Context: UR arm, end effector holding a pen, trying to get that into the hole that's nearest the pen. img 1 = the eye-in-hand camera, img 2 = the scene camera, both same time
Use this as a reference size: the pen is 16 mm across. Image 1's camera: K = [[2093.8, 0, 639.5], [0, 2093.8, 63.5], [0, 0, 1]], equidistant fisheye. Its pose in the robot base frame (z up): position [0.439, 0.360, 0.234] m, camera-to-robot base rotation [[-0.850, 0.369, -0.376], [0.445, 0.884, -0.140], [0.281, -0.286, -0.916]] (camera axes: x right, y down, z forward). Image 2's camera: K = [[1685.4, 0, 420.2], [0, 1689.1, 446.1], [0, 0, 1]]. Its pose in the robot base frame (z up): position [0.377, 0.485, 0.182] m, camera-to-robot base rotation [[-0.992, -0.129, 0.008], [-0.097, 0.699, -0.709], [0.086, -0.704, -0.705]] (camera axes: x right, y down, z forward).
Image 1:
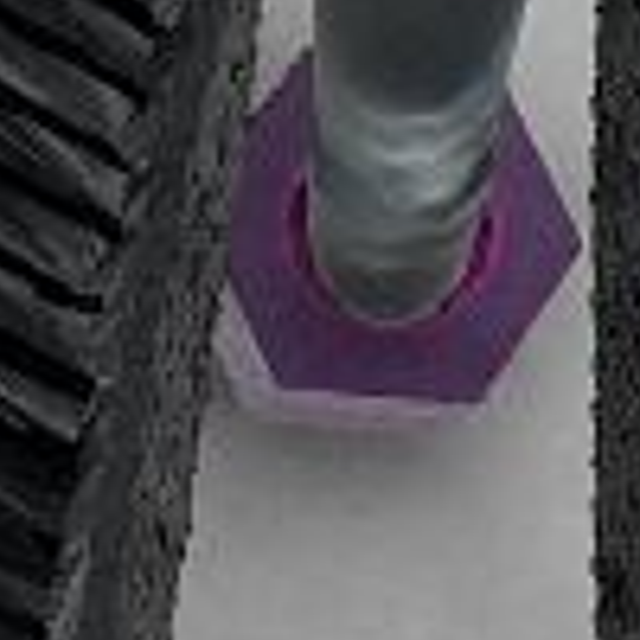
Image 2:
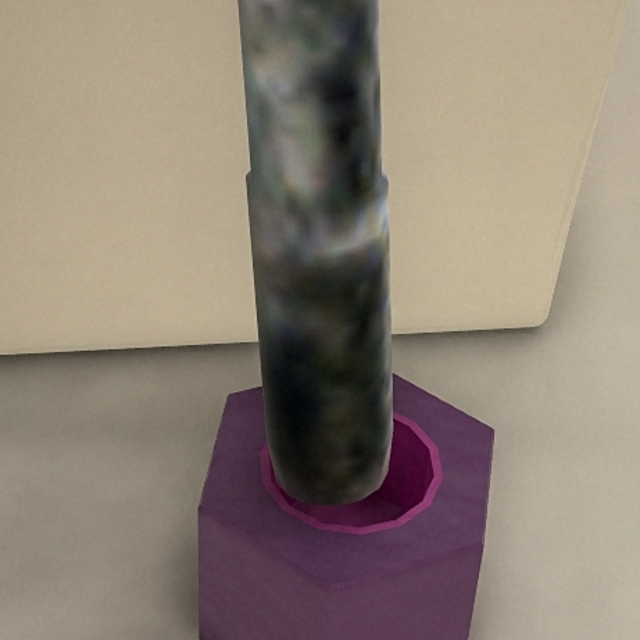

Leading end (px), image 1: [389, 259]
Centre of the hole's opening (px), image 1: [391, 223]
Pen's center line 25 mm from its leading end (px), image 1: [397, 189]
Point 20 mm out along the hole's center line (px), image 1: [427, 177]
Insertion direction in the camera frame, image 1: [-0.28, 0.29, 0.92]
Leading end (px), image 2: [331, 475]
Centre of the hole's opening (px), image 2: [351, 465]
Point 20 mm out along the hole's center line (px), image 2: [361, 349]
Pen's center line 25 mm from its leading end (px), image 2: [323, 310]
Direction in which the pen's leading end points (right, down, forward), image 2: [0.00, 0.78, 0.62]
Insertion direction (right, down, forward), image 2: [-0.09, 0.70, 0.71]
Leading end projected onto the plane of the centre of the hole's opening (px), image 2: [330, 482]
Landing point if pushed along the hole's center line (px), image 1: [387, 262]

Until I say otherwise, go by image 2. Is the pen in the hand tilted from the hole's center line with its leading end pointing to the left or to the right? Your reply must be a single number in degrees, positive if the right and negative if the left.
+5

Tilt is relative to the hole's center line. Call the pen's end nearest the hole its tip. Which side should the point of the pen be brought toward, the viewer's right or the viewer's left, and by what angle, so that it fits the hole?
The viewer's left, 5°

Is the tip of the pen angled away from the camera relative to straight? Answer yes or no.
no

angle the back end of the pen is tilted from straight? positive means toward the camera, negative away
-7°

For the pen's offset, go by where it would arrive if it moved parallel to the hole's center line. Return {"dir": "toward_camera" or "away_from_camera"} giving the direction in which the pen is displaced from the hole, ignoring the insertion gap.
{"dir": "toward_camera"}

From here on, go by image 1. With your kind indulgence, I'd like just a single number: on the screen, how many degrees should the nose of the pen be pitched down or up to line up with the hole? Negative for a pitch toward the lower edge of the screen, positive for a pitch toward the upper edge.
+3°
